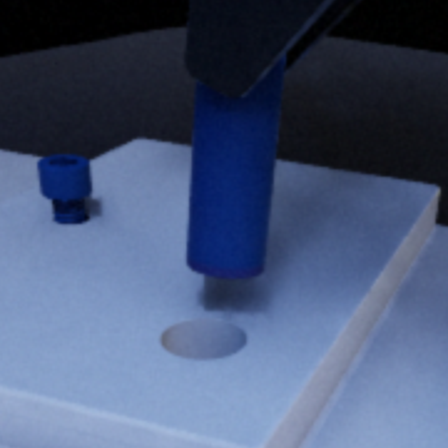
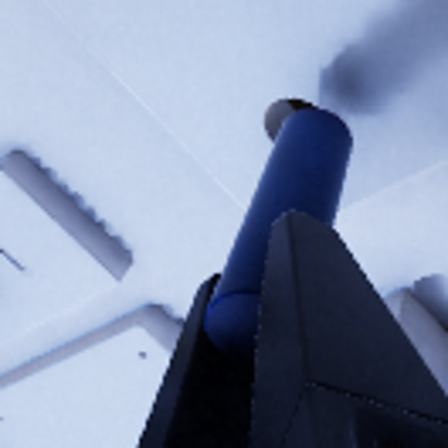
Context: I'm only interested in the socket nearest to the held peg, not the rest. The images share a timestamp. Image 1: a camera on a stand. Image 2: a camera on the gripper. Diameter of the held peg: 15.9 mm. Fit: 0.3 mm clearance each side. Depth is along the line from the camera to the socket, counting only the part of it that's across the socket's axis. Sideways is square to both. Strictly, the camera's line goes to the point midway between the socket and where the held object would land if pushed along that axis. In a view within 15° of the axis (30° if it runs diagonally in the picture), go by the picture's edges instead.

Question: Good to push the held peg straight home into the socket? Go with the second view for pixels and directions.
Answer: Not yet. Tilt the held peg's rear end 5° left and 7° farther from the camera, pivoting on its leading end. Shift the held peg 4.7 mm left and 9.8 mm farther from the camera. Then slide it straight in.
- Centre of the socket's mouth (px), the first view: [204, 337]
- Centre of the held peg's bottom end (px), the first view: [225, 267]
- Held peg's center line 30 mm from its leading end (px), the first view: [237, 112]
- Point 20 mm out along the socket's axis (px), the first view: [201, 242]
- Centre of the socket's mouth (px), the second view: [297, 128]
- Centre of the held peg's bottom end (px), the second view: [316, 138]
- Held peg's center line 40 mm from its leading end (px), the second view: [269, 285]
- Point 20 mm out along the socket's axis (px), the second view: [266, 188]
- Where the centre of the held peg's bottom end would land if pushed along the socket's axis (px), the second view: [330, 108]
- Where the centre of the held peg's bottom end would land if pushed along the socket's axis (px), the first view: [225, 314]
